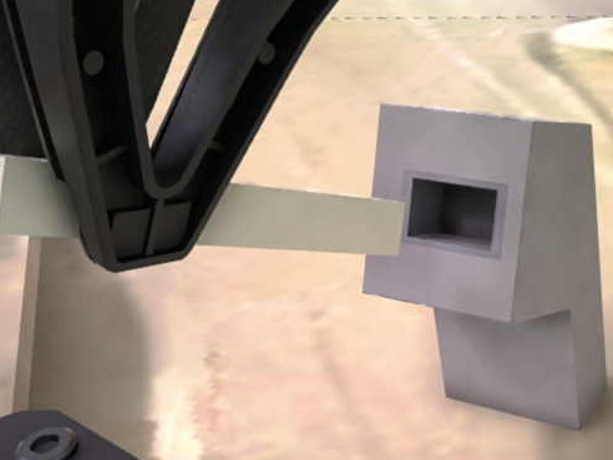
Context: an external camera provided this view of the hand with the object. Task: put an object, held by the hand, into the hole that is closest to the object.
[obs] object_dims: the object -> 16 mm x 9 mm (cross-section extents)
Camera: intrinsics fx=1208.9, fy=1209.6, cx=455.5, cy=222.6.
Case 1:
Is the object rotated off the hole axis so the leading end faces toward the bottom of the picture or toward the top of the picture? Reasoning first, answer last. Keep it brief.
Leading end at (365, 223)
50 mm back along its center line: (128, 202)
If it were straight, that would be at (160, 241)
The difference has a component of 41.9 px toward the top of the picture
At about 7.37 px/mm, that's 41.9 / 7.37 = 5.7 mm
Its rear end leans asin(5.7 / 50) = 7° that way, so its leading end points toward the bottom of the picture
So: down
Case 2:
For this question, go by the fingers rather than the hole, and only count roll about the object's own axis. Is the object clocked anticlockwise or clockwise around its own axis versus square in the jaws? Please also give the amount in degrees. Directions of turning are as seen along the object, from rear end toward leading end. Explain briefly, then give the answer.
Across its leading end, its midline runs from (362, 249) to (369, 197)
Square in the fingers, that would run from (357, 247) to (373, 198)
So it's rolled about 13° anticlockwise
So: 13 degrees anticlockwise
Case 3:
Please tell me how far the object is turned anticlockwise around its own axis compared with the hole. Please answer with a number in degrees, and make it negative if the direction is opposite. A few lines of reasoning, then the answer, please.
Across its leading end, its midline runs from (362, 249) to (369, 197)
Matched to the hole, that would run from (361, 249) to (369, 197)
So it's rolled about 1° anticlockwise
So: 1
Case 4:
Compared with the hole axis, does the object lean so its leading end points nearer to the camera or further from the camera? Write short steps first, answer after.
Leading end at (365, 223)
50 mm back along its center line: (128, 202)
If it were straight, that would be at (160, 241)
The difference has a component of 32.4 px further from the camera
At about 5.51 px/mm, that's 32.4 / 5.51 = 5.9 mm
Its rear end leans asin(5.9 / 50) = 7° that way, so its leading end points nearer to the camera
So: nearer
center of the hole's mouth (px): (451, 213)
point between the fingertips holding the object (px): (100, 218)
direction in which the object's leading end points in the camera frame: [0.59, 0.06, 0.80]
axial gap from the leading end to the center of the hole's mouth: 29.5 mm
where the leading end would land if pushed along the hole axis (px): (450, 215)
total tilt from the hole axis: 9 degrees
